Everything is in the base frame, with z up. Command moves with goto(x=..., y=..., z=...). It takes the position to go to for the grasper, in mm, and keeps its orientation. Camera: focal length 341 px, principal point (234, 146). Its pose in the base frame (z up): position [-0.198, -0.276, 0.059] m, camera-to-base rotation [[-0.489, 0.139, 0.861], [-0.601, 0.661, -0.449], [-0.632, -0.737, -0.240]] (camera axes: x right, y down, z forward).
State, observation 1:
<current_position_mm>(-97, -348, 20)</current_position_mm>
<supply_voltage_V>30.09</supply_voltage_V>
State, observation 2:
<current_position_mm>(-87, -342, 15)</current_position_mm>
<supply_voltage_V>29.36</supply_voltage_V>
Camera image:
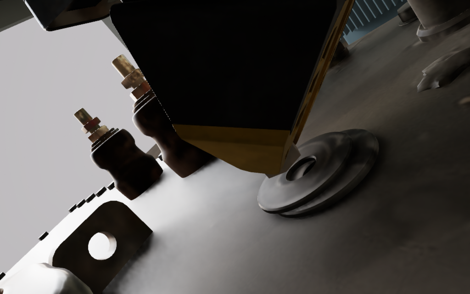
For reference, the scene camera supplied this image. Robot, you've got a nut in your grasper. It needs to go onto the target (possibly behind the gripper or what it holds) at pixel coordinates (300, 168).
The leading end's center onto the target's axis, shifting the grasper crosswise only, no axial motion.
goto(x=-92, y=-344, z=15)
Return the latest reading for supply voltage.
29.36 V
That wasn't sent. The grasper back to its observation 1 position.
goto(x=-97, y=-348, z=20)
